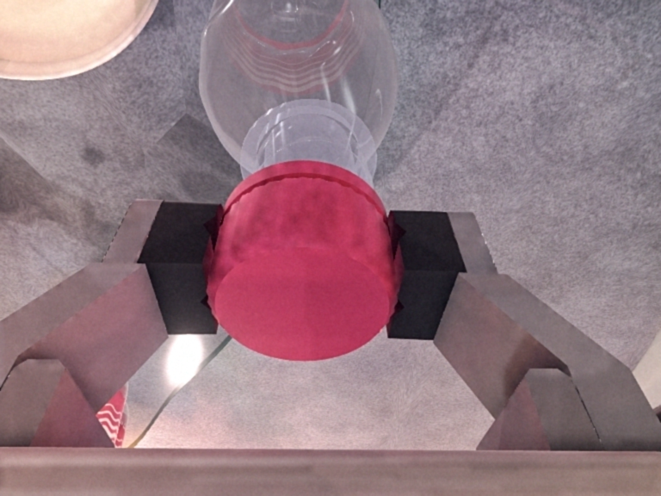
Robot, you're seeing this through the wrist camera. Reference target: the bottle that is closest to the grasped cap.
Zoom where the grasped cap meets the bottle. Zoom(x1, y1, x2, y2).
zoom(140, 40, 440, 340)
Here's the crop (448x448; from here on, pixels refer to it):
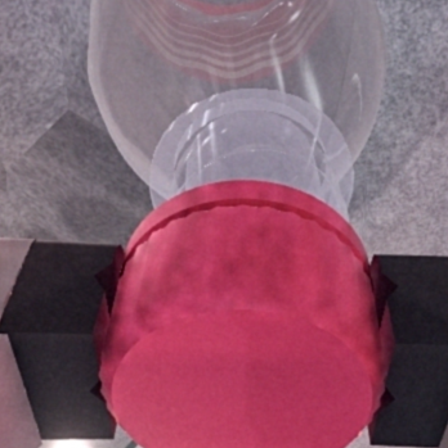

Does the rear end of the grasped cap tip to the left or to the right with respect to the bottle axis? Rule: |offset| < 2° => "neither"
left

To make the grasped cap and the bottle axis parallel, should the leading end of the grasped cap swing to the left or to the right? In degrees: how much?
left, 4°

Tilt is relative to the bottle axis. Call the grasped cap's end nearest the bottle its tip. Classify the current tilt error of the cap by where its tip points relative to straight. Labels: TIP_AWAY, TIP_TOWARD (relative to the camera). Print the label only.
TIP_AWAY

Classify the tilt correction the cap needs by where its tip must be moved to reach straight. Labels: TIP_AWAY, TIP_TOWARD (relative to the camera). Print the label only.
TIP_TOWARD

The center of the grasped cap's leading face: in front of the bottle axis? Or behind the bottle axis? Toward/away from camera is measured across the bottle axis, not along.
in front

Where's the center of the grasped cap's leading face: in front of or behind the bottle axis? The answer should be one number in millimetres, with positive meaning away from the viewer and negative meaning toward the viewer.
-4
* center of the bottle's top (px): (260, 254)
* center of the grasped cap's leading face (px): (247, 287)
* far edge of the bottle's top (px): (266, 318)
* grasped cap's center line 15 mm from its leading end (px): (244, 375)
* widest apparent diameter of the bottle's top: 178 px
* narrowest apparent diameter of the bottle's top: 139 px
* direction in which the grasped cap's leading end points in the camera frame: [-0.02, -0.67, 0.74]
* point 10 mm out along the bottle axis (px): (265, 301)
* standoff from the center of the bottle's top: 12 mm
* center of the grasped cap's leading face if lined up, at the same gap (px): (266, 310)
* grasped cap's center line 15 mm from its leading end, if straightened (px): (254, 376)
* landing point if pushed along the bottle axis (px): (242, 231)
